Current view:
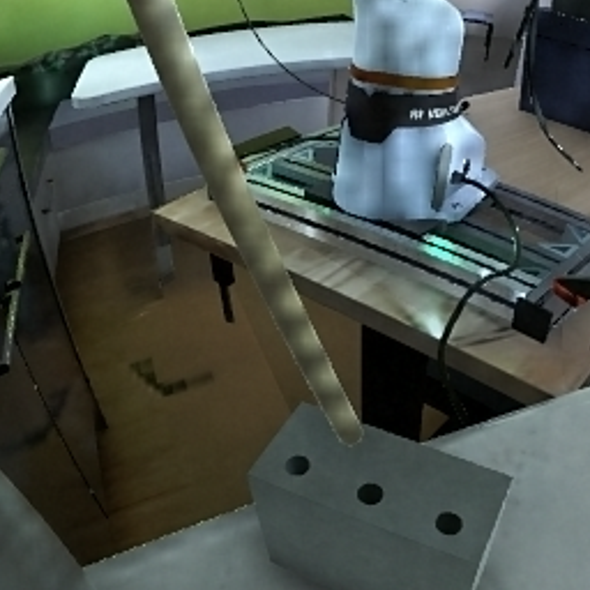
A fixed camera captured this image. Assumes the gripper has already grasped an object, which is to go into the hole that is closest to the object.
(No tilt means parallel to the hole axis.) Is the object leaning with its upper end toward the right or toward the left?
Its upper end is leaning toward the left.
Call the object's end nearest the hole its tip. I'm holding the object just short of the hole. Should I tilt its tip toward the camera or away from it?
Toward the camera.
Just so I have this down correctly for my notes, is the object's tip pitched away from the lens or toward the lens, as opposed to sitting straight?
Away
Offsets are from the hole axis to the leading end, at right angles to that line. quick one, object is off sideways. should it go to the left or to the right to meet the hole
to the right
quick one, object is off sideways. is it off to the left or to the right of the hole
to the left
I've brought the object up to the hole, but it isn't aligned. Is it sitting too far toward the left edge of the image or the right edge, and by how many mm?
The left edge, 4.1 mm
